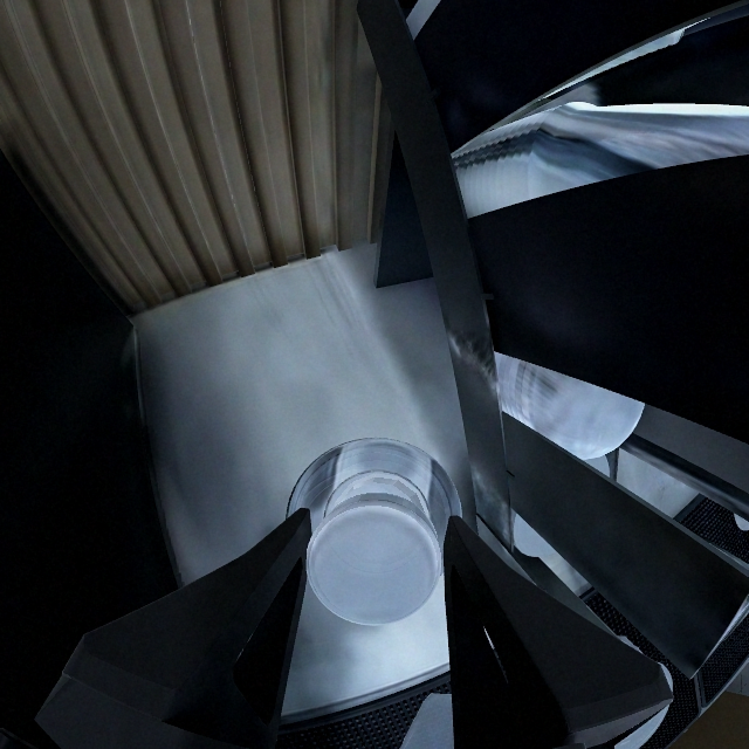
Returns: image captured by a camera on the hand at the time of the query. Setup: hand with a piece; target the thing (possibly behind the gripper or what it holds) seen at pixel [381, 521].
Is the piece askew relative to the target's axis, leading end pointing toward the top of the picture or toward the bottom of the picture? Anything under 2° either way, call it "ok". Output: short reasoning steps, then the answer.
Leading end at [376, 553]
20 mm back along its center line: [376, 566]
If it were straight, that would be at [381, 558]
The difference has a component of 8.6 px toward the bottom of the picture
At about 3.35 px/mm, that's 8.6 / 3.35 = 2.6 mm
Its rear end leans asin(2.6 / 20) = 7° that way, so its leading end points toward the top of the picture
=> up
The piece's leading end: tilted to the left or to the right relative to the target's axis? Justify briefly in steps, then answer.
Leading end at [376, 553]
20 mm back along its center line: [376, 566]
If it were straight, that would be at [381, 558]
The difference has a component of 4.0 px to the left
At about 3.51 px/mm, that's 4.0 / 3.51 = 1.1 mm
Its rear end leans asin(1.1 / 20) = 3° that way, so its leading end points to the right
=> right
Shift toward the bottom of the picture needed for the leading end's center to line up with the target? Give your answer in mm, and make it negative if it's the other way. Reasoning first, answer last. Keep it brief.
Leading end at [376, 553], target at [381, 521]
Gap along the axis ≈ 10.4 mm
Pushed straight on, it lands at [374, 550]
Its miss has a component of 29.8 px toward the bottom of the picture
Scale that way ≈ 2.66 px/mm
Offset = 29.8 / 2.66 = 11.2 mm
=> -11.2
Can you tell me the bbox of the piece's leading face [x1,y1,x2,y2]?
[313, 492, 439, 610]
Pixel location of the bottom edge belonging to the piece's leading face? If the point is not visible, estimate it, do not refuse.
[376, 610]
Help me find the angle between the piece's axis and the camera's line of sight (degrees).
12°
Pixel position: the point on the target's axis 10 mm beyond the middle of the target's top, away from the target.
[383, 520]
